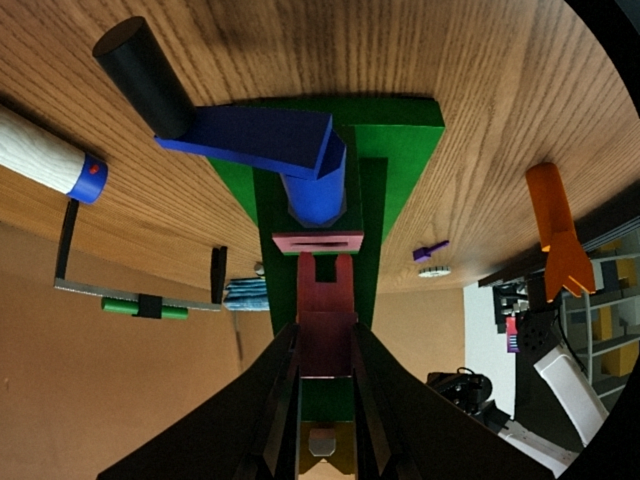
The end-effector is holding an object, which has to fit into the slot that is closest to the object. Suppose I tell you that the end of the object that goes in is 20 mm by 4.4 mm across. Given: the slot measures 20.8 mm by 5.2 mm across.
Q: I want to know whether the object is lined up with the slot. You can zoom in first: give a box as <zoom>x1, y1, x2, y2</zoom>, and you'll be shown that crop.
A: <zoom>210, 200, 410, 400</zoom>
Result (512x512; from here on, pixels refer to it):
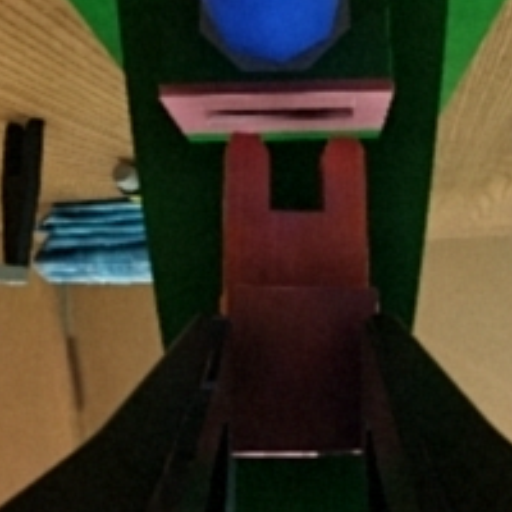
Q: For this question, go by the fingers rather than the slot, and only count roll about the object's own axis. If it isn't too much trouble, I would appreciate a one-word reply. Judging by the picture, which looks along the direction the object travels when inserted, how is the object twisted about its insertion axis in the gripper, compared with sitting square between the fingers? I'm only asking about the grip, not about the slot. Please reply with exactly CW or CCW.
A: CW
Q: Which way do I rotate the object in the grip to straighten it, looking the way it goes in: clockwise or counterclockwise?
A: counterclockwise
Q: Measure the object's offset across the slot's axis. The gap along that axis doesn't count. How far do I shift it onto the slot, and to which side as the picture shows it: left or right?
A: 2.2 mm to the left
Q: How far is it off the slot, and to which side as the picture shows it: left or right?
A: 2.2 mm to the right
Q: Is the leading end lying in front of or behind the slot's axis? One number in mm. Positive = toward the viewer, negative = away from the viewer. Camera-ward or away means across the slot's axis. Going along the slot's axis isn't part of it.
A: -0.3
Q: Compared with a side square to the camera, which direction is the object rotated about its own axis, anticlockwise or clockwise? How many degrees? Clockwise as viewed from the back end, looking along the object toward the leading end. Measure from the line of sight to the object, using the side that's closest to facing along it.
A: 8° clockwise
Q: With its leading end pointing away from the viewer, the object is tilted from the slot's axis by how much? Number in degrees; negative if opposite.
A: 5
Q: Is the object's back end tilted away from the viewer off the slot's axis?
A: No
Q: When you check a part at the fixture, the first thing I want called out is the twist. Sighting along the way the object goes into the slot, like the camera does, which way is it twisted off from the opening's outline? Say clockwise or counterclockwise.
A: clockwise
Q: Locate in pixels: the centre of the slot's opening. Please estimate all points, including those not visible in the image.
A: [278, 114]
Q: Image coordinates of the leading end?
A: [294, 136]
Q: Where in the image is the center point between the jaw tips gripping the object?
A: [297, 349]
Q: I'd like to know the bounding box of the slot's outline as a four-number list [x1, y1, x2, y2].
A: [205, 108, 350, 121]
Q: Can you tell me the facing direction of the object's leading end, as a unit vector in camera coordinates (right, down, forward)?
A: [0.00, -0.93, 0.36]
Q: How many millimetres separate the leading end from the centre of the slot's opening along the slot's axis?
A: 3.2 mm
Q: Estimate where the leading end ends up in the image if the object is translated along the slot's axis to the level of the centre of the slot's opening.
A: [293, 115]
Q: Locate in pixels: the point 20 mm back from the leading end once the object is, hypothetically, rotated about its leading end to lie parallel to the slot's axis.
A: [296, 272]
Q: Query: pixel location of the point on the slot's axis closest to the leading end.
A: [279, 136]
